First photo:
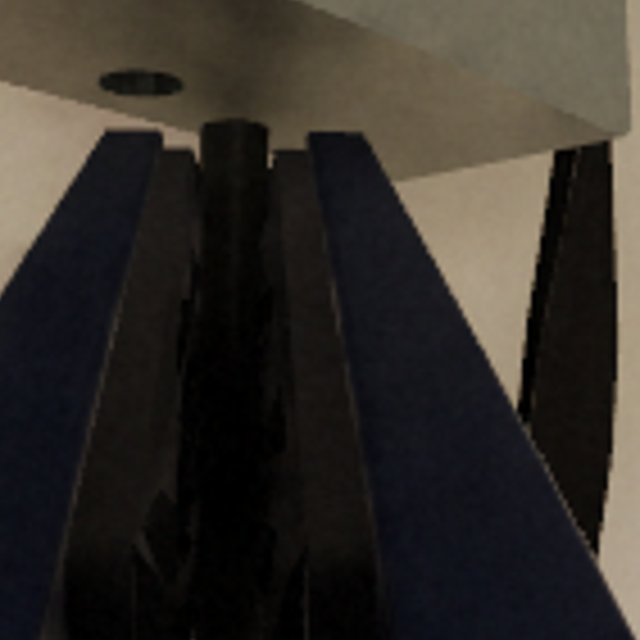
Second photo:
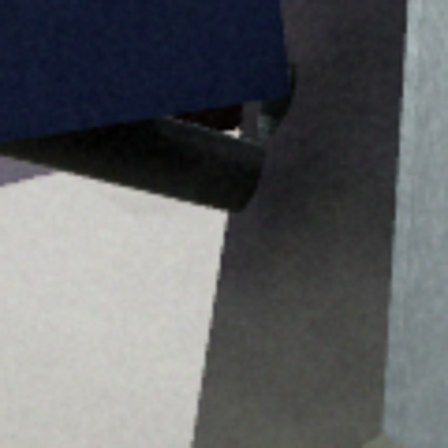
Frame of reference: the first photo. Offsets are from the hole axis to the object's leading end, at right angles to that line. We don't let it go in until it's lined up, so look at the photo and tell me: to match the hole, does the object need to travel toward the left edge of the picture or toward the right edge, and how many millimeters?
Toward the left edge, 6 mm

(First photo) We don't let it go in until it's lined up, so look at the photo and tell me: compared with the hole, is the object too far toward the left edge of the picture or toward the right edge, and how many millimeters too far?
Toward the right edge, 6 mm

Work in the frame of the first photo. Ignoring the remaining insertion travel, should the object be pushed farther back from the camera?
No.

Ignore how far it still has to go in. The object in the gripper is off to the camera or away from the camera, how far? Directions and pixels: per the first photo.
Away from the camera, 4 mm.

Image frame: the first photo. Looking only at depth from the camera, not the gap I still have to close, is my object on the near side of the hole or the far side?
It's on the far side.
